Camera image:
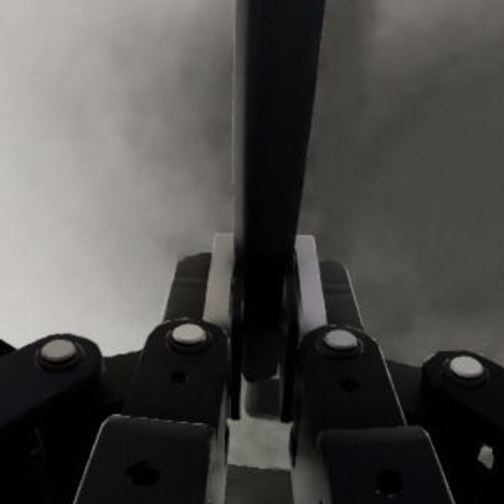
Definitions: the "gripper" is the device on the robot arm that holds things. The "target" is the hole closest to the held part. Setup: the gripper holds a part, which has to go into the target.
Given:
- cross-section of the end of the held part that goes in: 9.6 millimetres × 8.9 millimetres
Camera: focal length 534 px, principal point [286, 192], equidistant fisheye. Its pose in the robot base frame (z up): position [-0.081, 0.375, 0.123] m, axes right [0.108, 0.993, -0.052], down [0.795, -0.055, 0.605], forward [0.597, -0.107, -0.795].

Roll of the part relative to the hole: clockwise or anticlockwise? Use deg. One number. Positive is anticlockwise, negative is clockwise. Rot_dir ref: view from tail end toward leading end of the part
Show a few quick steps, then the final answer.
Across its leading end, its midline runs from [241, 373] to [273, 362]
Matched to the hole, that would run from [240, 366] to [274, 370]
So it's rolled about 29° anticlockwise
=> 29

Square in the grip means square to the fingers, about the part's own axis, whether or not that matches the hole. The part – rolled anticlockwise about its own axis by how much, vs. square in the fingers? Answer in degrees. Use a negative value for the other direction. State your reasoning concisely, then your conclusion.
Across its leading end, its midline runs from [241, 373] to [273, 362]
Square in the fingers, that would run from [239, 367] to [274, 368]
So it's rolled about 23° anticlockwise
=> 23

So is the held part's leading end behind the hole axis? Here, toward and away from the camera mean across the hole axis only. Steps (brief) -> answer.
Leading end at [257, 368], hole at [271, 398]
Gap along the axis ≈ 6.4 mm
Pushed straight in, it lands at [256, 380]
Its miss has a component of 15.9 px away from the viewer
Scale that way ≈ 3.13 px/mm
Offset = 15.9 / 3.13 = 5.1 mm
=> Yes

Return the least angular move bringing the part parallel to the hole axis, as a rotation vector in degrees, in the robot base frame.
[-1, -4, -1]

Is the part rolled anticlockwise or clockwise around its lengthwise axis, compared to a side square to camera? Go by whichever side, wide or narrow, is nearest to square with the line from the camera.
Anticlockwise

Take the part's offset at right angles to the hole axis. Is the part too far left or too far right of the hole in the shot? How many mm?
Left, 4.6 mm

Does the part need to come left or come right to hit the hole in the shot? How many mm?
Right, 4.6 mm

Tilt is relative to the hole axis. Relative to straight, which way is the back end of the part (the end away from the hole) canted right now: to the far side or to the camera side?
Camera side

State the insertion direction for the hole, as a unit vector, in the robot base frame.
[0.98, -0.20, 0.00]

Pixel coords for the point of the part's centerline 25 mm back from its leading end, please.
[260, 313]

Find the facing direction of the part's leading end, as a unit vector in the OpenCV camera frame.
[-0.07, 0.75, 0.66]
